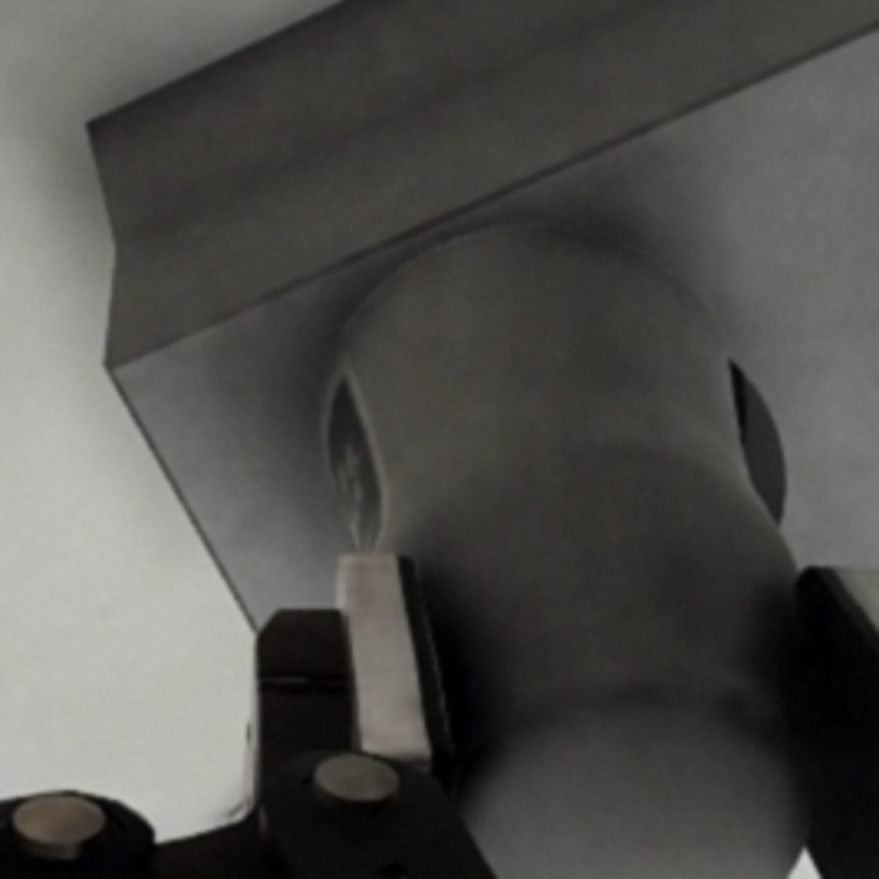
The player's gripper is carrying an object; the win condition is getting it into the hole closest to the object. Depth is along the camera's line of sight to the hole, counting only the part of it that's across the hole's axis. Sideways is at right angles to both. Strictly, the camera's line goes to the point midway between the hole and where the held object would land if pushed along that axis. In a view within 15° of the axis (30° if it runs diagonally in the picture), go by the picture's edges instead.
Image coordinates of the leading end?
[523, 413]
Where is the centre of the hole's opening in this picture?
[567, 507]
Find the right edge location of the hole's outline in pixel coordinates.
[780, 439]
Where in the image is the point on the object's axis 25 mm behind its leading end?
[555, 533]
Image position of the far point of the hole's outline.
[623, 677]
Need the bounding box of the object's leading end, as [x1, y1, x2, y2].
[318, 223, 731, 586]
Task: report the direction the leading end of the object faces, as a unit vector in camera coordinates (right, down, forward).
[0.02, -0.45, 0.89]
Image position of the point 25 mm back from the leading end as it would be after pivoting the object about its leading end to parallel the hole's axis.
[561, 528]
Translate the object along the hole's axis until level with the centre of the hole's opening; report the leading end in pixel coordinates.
[522, 410]
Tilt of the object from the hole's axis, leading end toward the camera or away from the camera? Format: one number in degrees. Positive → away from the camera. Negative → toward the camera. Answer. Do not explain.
-0.7
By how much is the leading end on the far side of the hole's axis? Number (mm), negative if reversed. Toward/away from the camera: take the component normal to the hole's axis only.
-13.5
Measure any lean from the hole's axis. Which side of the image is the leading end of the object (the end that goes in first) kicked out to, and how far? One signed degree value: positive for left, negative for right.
-1.7°
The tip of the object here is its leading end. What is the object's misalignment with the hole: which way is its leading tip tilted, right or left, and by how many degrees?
Right, 1.7 degrees
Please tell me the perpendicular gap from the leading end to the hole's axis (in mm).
13.5
